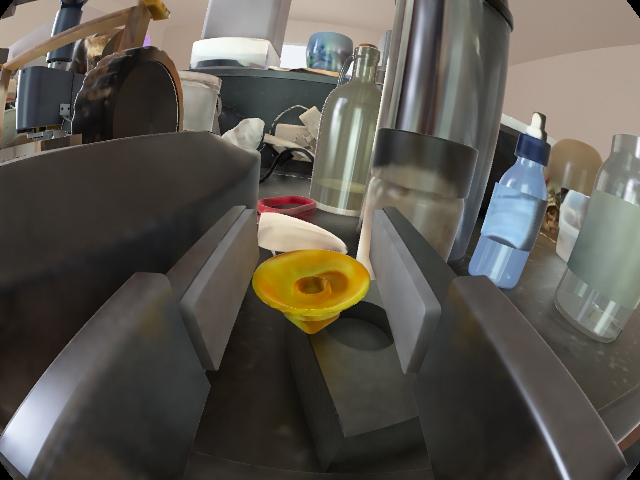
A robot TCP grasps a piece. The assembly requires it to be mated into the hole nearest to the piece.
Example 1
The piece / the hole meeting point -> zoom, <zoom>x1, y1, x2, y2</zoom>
<zoom>150, 170, 440, 460</zoom>
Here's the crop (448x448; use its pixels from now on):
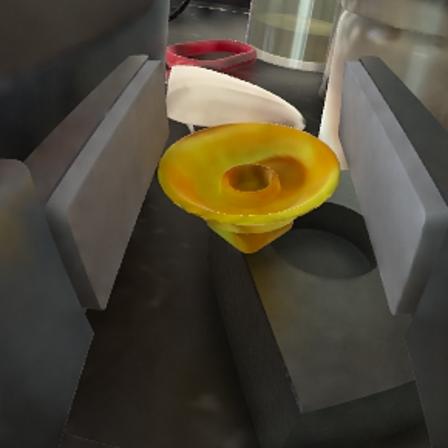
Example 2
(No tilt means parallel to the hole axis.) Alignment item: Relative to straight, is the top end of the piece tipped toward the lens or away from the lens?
The top end is tipped 3° toward the lens.
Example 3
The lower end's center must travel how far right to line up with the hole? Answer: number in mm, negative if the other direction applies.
17.9
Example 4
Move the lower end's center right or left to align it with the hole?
Right
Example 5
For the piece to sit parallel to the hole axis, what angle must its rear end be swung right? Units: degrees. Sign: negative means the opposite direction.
7
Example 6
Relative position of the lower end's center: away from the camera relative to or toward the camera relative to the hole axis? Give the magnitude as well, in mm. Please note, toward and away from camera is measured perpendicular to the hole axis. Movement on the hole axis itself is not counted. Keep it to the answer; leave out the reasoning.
Toward, 7.2 mm
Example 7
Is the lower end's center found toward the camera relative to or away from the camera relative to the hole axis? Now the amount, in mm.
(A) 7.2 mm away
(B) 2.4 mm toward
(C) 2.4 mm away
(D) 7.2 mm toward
D
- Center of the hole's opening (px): [326, 235]
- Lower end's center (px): [250, 225]
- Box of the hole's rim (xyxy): [266, 200, 384, 278]
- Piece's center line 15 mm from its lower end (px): [249, 169]
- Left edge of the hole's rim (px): [267, 222]
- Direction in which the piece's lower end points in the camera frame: [-0.01, 0.91, 0.41]
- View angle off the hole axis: 52°
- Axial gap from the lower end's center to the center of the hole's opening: 3.6 mm
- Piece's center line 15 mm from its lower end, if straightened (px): [259, 169]
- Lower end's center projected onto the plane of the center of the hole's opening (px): [248, 237]
